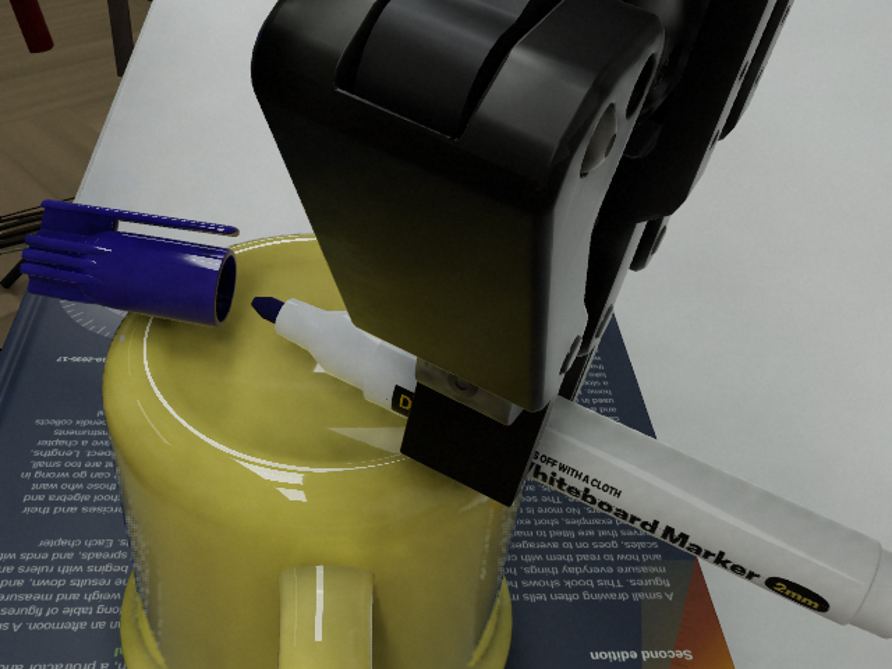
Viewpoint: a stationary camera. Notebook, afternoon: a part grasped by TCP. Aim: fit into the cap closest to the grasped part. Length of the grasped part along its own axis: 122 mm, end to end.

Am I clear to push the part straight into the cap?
Not yet. Swing the part's rear end 14 degrees up in the image and 14 degrees away from the camera, pivoting on its leading end. Move the part 8.4 mm away from the camera. Then slide it straight in.
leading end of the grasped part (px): (252, 300)
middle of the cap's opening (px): (226, 288)
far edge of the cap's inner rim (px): (233, 290)
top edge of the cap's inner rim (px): (231, 255)
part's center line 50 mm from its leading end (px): (491, 411)
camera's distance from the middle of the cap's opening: 20.1 cm
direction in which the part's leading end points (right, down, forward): [-0.88, -0.40, 0.26]
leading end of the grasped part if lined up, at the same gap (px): (262, 294)
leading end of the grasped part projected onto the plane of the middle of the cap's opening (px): (214, 294)
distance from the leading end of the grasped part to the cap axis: 8.5 mm
